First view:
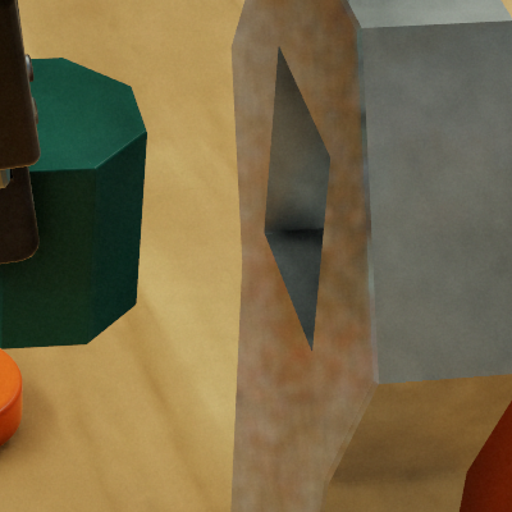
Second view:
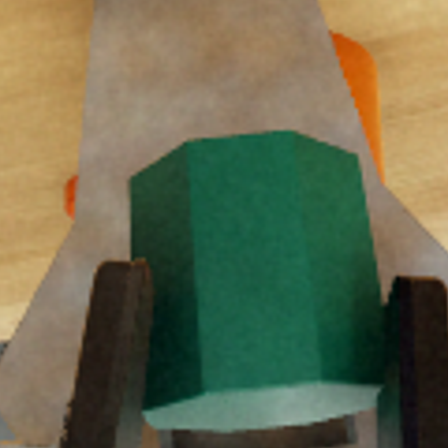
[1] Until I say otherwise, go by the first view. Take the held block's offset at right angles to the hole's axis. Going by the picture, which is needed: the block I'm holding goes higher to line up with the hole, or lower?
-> lower
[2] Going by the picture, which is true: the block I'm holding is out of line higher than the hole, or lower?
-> higher
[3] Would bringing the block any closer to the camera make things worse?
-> No
